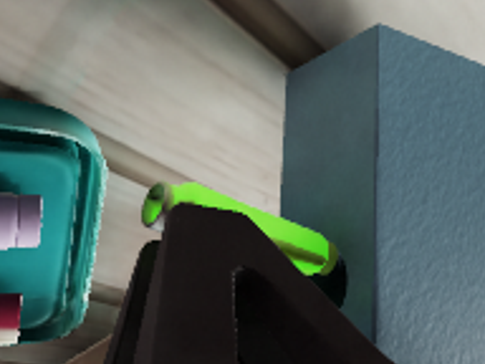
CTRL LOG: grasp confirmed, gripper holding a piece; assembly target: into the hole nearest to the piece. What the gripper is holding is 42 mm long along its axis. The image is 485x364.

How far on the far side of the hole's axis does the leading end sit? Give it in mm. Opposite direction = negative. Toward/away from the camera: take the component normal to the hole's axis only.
-1
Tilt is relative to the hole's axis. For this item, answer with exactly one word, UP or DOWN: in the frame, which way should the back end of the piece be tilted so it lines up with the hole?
DOWN
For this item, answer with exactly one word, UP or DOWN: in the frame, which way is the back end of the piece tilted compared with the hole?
UP
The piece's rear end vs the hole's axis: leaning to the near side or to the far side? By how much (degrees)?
8° to the near side
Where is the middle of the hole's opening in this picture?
(326, 280)
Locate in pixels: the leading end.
(326, 258)
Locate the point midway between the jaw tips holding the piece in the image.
(193, 230)
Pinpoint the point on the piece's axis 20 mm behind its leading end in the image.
(255, 235)
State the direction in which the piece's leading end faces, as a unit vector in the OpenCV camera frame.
[0.73, 0.33, 0.60]
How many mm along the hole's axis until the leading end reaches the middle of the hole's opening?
1 mm
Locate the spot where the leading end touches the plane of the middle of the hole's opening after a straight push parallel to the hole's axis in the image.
(329, 258)
